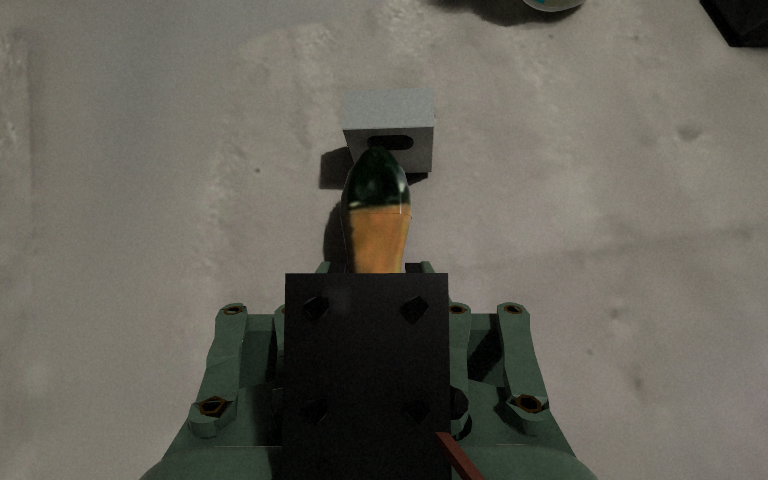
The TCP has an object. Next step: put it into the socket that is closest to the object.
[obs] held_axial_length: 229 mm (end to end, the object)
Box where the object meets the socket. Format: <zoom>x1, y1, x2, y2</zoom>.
<zoom>270, 60, 490, 280</zoom>
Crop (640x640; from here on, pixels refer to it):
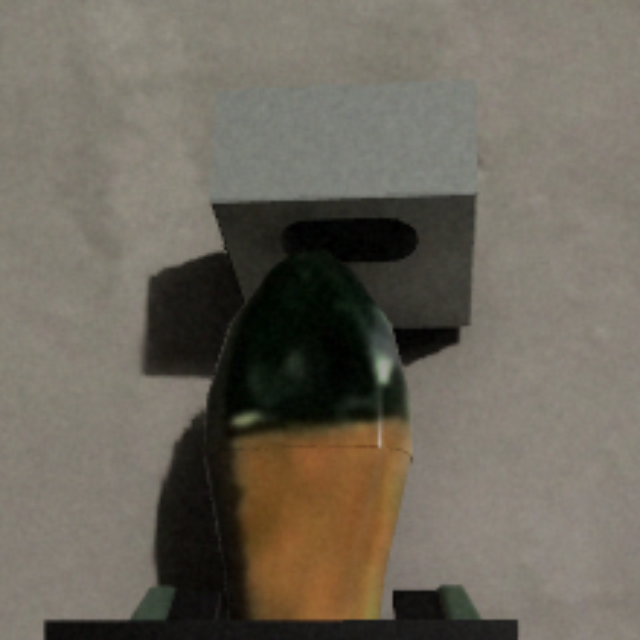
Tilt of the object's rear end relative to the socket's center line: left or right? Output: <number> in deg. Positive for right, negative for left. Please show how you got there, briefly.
Leading end at [311, 250]
50 mm back along its center line: [306, 507]
If it were straight, that would be at [303, 502]
The difference has a component of 2.9 px right
At about 5.72 px/mm, that's 2.9 / 5.72 = 0.5 mm
Its rear end leans asin(0.5 / 50) = 1° that way, so its leading end points left
=> 1
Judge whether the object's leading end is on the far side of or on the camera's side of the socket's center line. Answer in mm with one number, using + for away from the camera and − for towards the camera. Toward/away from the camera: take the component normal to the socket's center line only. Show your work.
Leading end at [311, 250], socket at [348, 241]
Gap along the axis ≈ 1.2 mm
Pushed straight in, it lands at [312, 245]
Its miss has a component of 4.5 px away from the camera
Scale that way ≈ 2.93 px/mm
Offset = 4.5 / 2.93 = 1.5 mm
=> 1.5
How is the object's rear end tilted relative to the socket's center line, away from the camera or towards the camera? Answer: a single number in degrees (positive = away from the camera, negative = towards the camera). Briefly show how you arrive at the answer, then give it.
Leading end at [311, 250]
50 mm back along its center line: [306, 507]
If it were straight, that would be at [303, 502]
The difference has a component of 5.0 px away from the camera
At about 1.83 px/mm, that's 5.0 / 1.83 = 2.7 mm
Its rear end leans asin(2.7 / 50) = 3° that way, so its leading end points towards the camera
=> 3
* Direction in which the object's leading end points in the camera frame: [0.02, -0.97, 0.25]
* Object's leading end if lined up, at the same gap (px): [348, 247]
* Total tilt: 3°
